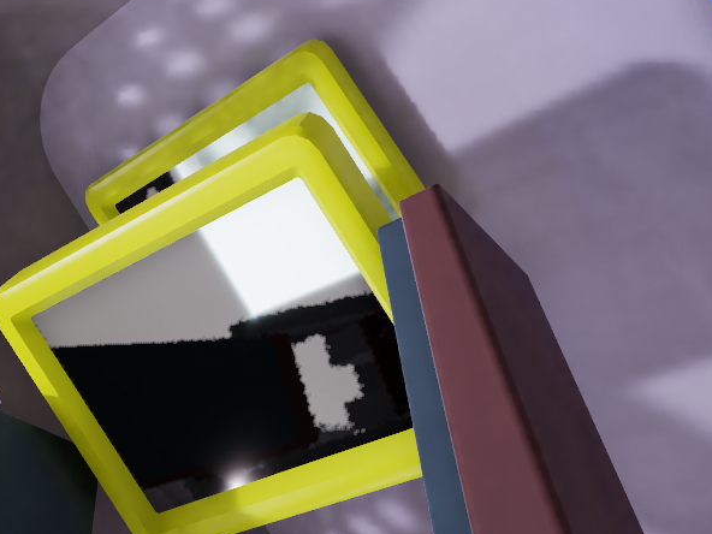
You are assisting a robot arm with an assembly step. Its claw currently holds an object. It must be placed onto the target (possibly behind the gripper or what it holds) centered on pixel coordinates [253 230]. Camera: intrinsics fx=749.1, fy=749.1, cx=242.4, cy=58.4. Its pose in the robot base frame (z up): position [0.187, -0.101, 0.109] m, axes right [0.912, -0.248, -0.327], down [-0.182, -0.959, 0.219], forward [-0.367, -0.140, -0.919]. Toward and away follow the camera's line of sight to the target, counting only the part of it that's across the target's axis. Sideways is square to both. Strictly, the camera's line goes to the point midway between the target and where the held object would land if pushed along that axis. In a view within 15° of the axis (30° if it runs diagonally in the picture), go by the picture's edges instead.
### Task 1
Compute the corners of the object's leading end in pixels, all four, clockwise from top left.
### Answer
(11, 275), (319, 100), (514, 409), (170, 522)
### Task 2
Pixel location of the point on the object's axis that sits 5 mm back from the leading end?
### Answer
(222, 358)
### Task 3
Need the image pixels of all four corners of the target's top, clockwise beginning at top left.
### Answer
(74, 196), (309, 40), (465, 269), (205, 390)
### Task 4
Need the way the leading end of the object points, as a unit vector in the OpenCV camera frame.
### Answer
[0.32, -0.22, 0.92]
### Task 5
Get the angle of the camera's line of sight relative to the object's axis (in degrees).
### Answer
39 degrees
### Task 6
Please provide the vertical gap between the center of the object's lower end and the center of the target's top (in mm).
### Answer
28.0 mm
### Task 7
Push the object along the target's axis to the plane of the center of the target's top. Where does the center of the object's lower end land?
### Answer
(294, 238)
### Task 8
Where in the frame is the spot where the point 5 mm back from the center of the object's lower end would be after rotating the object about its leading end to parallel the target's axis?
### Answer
(222, 358)
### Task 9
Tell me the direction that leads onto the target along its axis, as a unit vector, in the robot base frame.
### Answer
[0.00, 0.00, -1.00]
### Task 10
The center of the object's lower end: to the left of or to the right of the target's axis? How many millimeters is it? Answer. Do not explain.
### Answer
Right, 6.3 mm
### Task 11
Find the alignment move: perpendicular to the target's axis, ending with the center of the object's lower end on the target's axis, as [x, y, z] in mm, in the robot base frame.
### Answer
[-6.7, 2.1, 0.0]
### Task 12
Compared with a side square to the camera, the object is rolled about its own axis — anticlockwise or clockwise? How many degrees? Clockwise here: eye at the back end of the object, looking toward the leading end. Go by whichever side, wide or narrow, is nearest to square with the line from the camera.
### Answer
Clockwise, 29 degrees
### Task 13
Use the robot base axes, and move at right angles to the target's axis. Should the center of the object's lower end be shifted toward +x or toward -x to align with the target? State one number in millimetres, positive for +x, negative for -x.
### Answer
-6.7
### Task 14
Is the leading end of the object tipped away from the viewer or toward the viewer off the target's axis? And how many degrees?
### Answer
0 degrees
